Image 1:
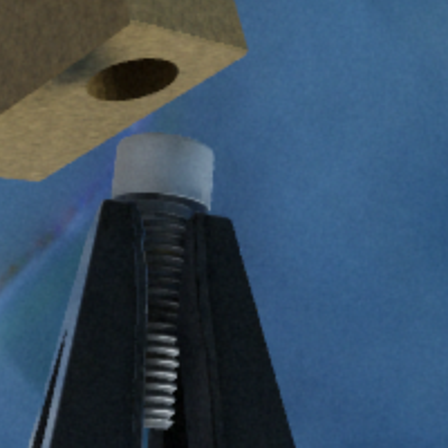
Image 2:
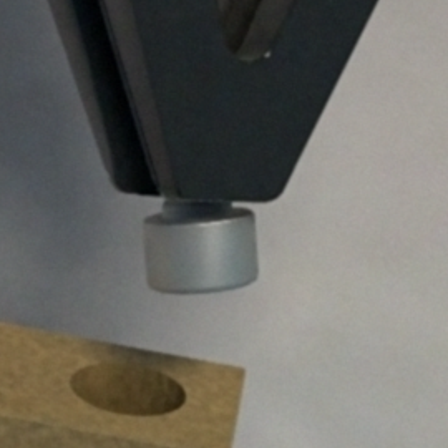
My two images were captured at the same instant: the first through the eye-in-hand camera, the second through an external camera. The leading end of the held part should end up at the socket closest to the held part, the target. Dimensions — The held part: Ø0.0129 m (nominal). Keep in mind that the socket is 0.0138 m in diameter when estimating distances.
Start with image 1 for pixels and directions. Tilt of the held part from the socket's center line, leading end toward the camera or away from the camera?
toward

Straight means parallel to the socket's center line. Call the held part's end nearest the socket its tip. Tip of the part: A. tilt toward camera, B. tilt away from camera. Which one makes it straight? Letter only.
B

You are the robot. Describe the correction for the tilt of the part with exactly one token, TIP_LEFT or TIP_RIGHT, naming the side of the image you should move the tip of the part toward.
TIP_LEFT

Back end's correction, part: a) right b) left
a

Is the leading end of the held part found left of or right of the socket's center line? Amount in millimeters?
2.7 mm right

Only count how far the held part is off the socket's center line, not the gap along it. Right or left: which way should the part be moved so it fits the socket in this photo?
left

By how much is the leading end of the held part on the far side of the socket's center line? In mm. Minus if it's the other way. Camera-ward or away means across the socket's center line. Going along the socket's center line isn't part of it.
-6.7

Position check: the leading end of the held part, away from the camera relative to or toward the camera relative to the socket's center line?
toward
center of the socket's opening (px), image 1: (132, 80)
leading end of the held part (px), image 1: (166, 146)
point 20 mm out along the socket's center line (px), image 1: (159, 214)
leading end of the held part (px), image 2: (203, 284)
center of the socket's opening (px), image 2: (128, 388)
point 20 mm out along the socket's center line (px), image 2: (152, 227)
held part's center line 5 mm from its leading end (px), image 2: (199, 241)
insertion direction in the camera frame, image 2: [-0.16, 0.86, 0.49]
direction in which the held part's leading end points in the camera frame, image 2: [0.08, 0.94, 0.32]
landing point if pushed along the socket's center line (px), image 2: (185, 388)
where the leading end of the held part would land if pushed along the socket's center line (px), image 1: (147, 57)

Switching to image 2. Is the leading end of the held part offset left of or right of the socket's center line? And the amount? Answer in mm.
6.7 mm right

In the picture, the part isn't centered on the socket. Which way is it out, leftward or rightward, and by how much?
Rightward, 6.7 mm
